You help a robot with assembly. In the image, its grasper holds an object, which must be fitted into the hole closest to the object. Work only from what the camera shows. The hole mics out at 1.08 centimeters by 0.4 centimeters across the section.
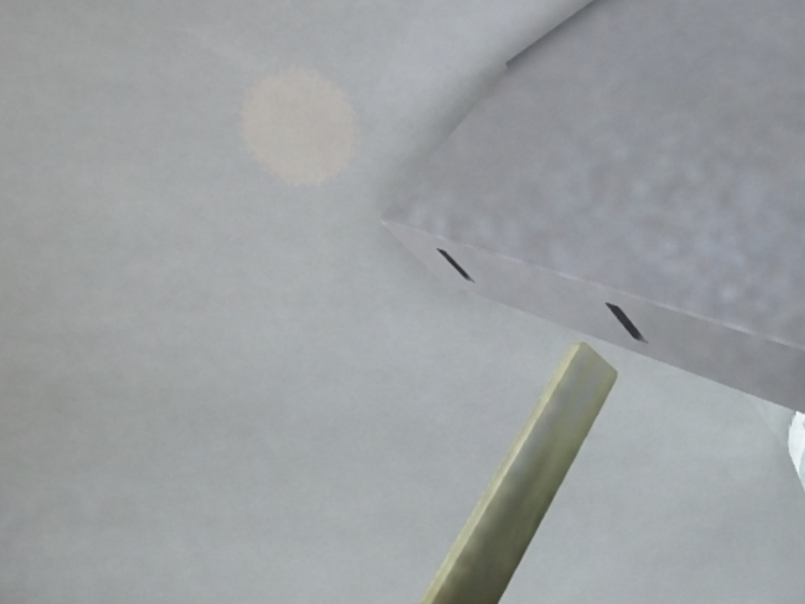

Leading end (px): (596, 357)
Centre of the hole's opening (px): (626, 323)
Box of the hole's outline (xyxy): [603, 301, 649, 344]
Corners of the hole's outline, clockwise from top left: (603, 301), (618, 306), (649, 344), (633, 338)
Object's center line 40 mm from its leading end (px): (473, 577)
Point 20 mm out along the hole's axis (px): (558, 415)
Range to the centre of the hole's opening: 15.4 cm
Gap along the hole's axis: 0.0098 m
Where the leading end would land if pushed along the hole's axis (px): (630, 311)

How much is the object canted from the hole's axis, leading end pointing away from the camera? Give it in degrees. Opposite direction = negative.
+8

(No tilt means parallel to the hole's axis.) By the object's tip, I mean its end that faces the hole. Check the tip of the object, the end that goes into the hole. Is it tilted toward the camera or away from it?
Away from it

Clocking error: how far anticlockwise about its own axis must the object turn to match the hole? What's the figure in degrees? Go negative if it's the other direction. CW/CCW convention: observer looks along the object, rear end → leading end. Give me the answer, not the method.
-11

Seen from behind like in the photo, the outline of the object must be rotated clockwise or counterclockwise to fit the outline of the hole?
clockwise

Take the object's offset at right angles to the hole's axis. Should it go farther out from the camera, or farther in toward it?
Farther out from the camera, 6.6 mm.

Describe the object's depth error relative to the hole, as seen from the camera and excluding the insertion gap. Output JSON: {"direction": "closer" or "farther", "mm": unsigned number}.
{"direction": "closer", "mm": 6.6}

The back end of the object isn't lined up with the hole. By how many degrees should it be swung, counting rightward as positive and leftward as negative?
-7°

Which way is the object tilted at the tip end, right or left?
Left

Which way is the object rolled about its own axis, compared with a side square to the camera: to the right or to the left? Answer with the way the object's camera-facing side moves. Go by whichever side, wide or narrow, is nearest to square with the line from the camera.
Right
